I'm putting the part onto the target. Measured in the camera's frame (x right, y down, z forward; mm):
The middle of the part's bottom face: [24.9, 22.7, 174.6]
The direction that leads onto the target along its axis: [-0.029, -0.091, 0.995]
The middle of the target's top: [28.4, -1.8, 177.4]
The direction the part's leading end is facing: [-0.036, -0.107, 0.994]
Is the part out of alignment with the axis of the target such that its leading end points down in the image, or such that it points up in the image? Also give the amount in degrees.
up, 0.9 degrees

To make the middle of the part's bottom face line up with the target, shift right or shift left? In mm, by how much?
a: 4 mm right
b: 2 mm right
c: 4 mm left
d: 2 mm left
a

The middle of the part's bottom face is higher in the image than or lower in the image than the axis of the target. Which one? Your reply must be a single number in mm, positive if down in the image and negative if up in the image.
+24
